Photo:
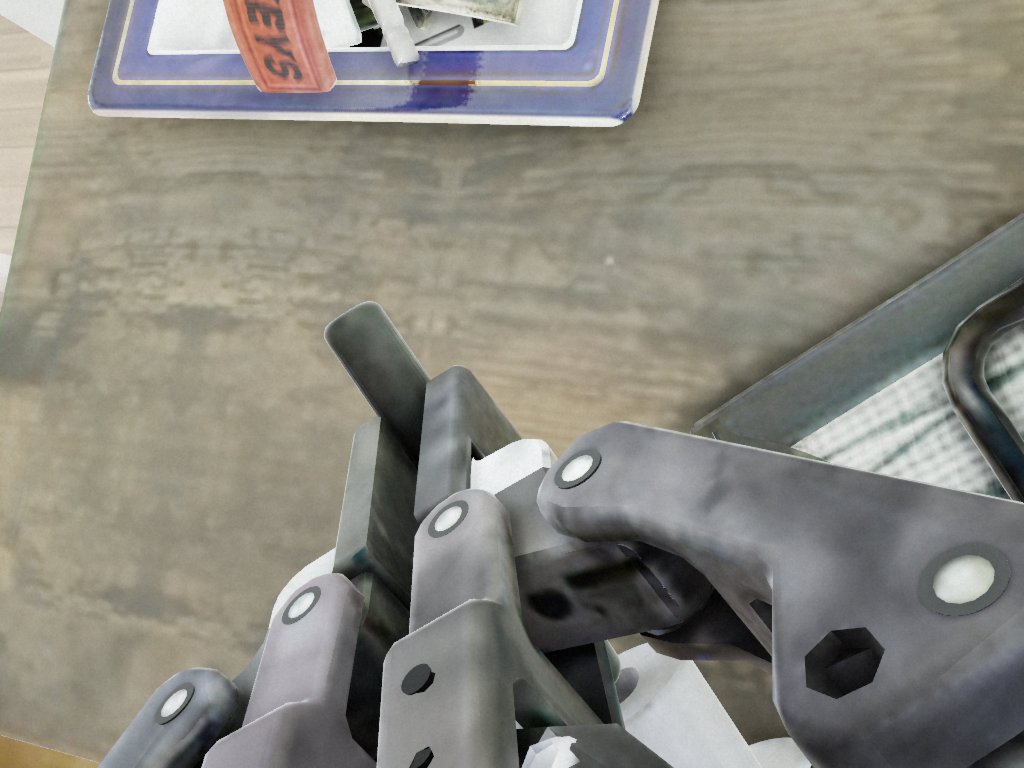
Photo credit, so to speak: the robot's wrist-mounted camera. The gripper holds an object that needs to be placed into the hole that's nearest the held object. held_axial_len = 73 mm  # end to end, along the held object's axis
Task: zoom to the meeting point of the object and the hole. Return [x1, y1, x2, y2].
[550, 640, 660, 750]
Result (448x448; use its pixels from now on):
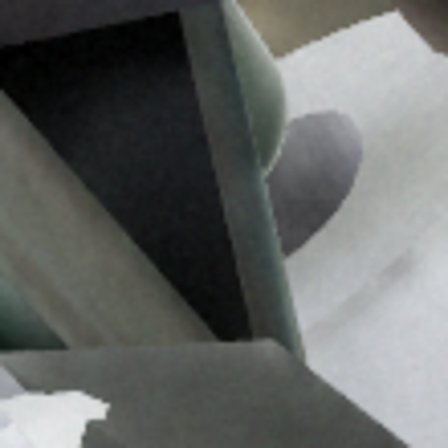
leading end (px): [202, 187]
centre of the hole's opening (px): [243, 212]
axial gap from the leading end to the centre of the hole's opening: 2.6 mm
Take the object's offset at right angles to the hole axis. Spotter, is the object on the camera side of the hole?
Yes
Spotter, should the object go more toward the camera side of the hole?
No
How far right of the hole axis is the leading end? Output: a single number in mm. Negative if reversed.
-0.8
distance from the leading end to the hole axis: 2.5 mm
